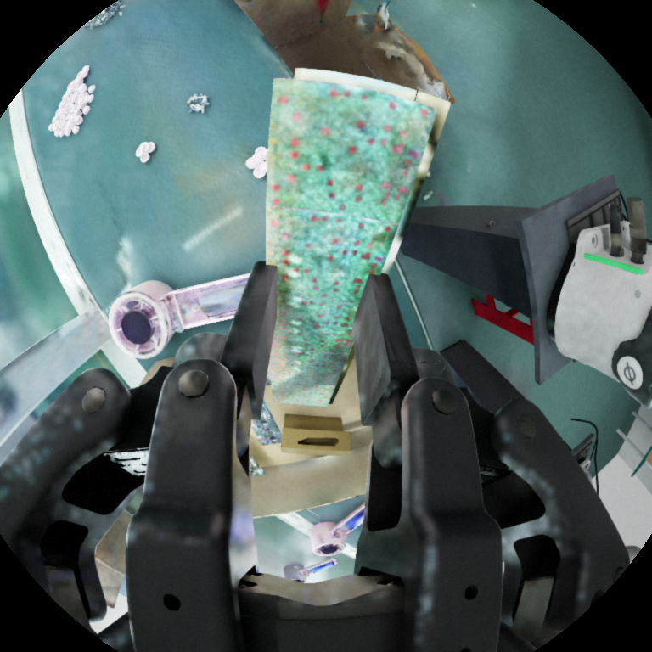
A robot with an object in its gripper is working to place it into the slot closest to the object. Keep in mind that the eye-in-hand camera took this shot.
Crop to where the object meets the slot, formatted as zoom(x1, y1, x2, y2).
zoom(190, 220, 450, 480)
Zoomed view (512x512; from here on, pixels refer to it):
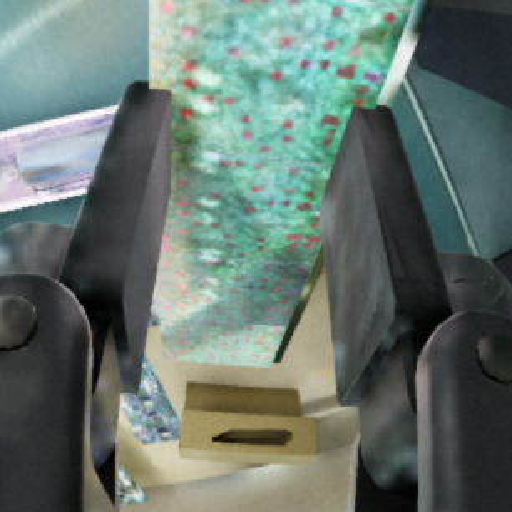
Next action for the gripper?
Move the object 20.0 mm to the right. Then push it straight in.
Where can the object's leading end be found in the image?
[222, 358]
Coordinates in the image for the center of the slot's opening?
[252, 436]
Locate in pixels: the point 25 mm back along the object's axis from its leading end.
[229, 321]
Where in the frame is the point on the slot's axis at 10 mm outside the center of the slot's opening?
[254, 431]
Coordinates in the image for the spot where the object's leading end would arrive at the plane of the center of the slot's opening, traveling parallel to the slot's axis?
[209, 432]
